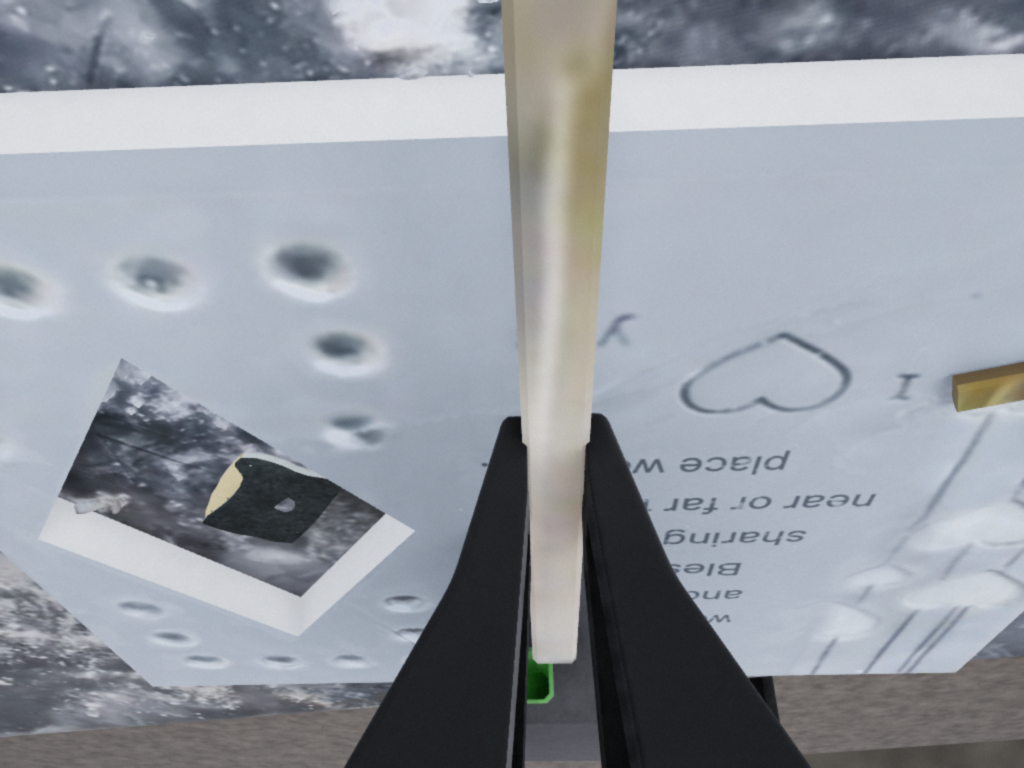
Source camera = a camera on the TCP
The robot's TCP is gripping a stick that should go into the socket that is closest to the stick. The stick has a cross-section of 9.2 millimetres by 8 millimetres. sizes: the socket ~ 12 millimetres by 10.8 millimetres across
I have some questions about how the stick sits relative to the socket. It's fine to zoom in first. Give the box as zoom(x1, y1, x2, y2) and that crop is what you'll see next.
zoom(440, 560, 640, 760)
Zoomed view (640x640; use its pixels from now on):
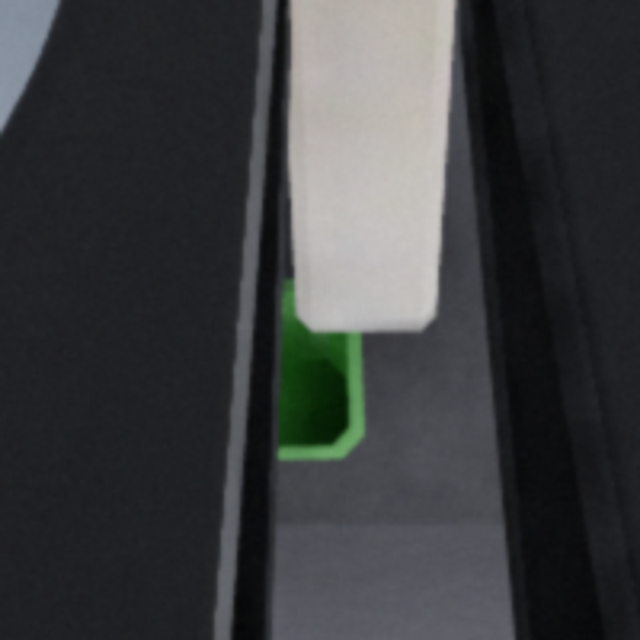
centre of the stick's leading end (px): [365, 272]
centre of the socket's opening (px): [262, 368]
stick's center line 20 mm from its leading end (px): [365, 156]
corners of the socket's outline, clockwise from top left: [176, 292], [346, 290], [350, 446], [175, 448]
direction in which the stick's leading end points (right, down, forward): [0.03, 0.58, 0.81]
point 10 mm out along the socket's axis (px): [259, 320]
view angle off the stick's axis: 20 degrees

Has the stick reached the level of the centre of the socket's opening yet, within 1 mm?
no
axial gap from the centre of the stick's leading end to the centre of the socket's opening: 12.3 mm
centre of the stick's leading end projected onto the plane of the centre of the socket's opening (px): [363, 332]
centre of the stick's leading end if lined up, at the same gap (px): [258, 309]
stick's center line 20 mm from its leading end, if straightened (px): [367, 159]

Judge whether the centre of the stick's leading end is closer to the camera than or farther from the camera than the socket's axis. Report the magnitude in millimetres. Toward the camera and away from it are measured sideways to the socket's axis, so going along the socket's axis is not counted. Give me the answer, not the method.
2.4 mm farther

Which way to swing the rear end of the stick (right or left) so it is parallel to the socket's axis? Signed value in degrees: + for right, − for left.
0
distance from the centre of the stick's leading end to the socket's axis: 7.6 mm
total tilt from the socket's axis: 1 degree
